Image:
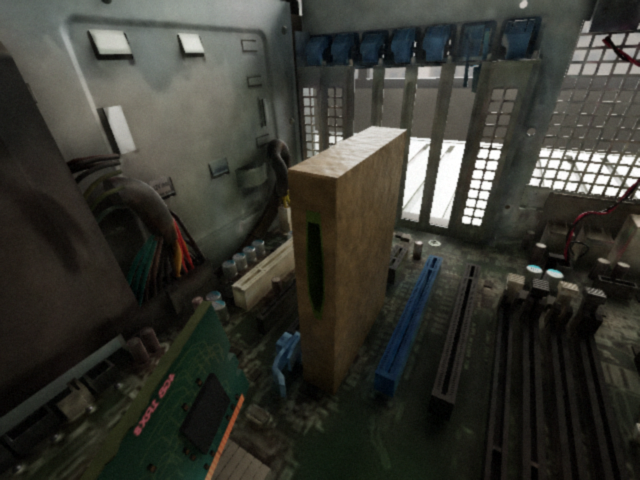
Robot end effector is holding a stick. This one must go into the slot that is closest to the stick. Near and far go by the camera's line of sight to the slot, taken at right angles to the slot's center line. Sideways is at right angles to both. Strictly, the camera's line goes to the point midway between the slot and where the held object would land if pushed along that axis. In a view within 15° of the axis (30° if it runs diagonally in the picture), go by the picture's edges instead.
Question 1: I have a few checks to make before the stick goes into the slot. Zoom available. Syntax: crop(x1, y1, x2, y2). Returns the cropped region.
crop(10, 90, 400, 480)
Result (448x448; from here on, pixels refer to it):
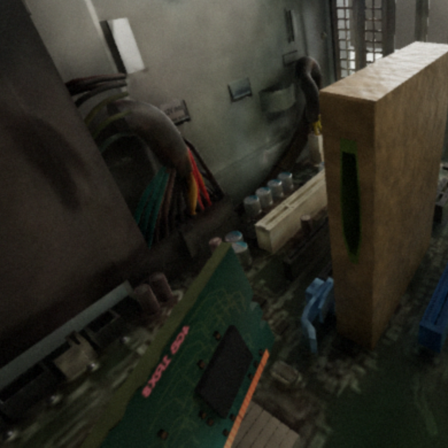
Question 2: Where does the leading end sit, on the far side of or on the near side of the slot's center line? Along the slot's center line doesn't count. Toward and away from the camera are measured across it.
Near side
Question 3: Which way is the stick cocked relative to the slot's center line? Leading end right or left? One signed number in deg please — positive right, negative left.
-17
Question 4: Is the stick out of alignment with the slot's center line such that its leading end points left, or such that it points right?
Left
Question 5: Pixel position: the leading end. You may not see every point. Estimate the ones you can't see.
(252, 298)
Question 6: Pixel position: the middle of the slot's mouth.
(350, 208)
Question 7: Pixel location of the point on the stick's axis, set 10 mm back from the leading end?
(223, 355)
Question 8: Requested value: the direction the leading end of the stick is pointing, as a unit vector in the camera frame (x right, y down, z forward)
[0.23, -0.62, 0.75]
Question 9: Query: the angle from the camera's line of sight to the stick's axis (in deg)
66
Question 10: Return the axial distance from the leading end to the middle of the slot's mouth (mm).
33.3
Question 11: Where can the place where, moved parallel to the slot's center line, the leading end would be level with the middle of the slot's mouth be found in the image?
(349, 199)
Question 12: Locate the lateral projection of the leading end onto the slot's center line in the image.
(257, 308)
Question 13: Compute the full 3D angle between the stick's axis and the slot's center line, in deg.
18
